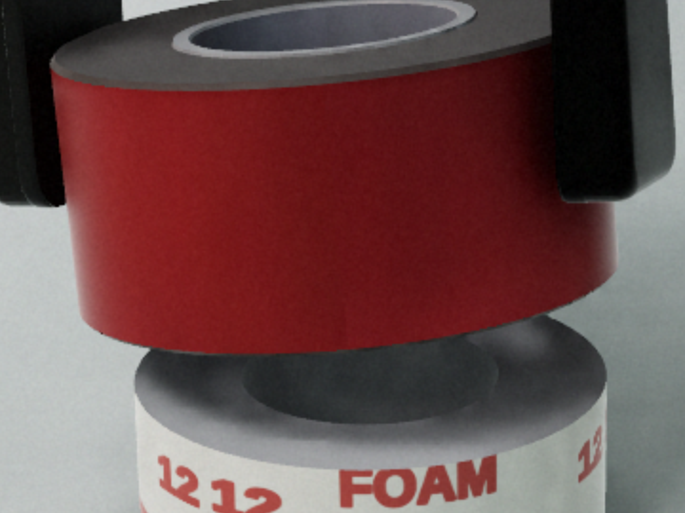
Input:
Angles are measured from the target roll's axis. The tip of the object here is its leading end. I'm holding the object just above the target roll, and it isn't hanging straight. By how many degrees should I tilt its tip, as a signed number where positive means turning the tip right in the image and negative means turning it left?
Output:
-4°
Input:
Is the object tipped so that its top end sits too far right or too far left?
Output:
left
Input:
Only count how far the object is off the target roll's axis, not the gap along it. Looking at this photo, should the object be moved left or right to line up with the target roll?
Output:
It should be moved right.
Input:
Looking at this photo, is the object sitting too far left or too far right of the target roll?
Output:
It's sitting too far left.
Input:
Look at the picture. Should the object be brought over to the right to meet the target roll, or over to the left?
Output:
right
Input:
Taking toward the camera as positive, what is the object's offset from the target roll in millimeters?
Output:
-5 mm
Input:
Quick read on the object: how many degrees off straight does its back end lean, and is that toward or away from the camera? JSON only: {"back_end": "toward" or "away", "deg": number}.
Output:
{"back_end": "away", "deg": 7}
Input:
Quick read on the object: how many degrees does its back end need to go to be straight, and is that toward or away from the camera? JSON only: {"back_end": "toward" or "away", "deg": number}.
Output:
{"back_end": "toward", "deg": 7}
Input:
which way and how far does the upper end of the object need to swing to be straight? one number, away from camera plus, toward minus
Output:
-7°
